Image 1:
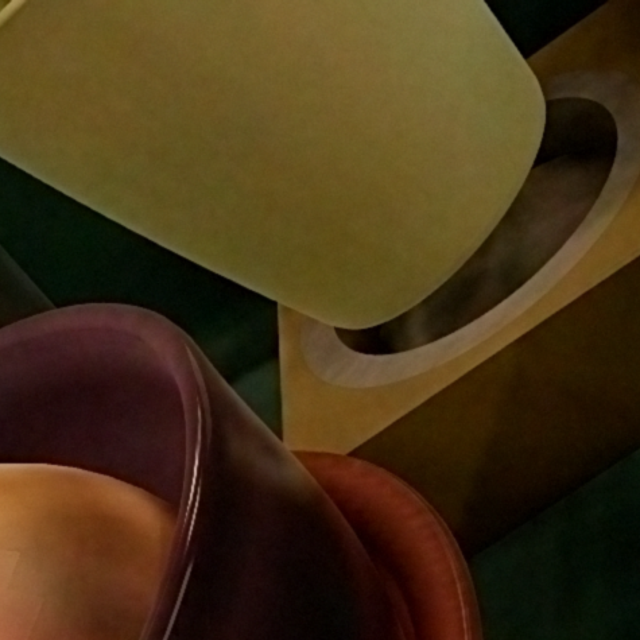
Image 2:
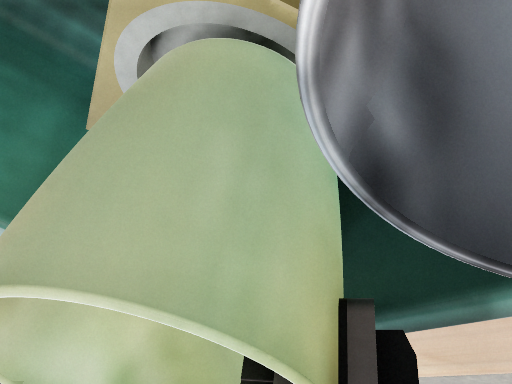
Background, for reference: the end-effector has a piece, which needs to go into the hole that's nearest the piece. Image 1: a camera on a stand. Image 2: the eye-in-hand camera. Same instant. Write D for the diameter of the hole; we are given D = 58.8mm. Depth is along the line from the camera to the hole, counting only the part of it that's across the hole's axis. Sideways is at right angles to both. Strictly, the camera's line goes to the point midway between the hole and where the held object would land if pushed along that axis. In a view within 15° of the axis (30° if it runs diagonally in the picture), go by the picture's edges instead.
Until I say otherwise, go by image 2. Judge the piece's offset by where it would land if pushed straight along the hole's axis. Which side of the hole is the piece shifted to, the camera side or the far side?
The camera side, 2.9 mm.
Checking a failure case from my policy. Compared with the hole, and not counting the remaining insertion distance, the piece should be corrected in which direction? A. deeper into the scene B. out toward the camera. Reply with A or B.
A
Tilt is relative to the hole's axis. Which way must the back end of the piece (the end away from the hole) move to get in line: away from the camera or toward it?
Away from the camera
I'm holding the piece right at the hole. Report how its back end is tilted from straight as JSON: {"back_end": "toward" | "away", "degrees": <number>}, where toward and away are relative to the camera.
{"back_end": "toward", "degrees": 8}
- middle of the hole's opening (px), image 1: (471, 222)
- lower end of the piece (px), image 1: (435, 203)
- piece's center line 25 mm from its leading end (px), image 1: (326, 112)
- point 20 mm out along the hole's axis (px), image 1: (398, 137)
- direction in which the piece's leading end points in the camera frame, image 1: [0.69, 0.57, 0.45]
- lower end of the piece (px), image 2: (237, 112)
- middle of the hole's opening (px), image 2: (232, 101)
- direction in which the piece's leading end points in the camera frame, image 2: [0.21, -0.76, 0.61]
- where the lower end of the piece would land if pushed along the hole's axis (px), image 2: (242, 98)
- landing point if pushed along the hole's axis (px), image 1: (454, 226)
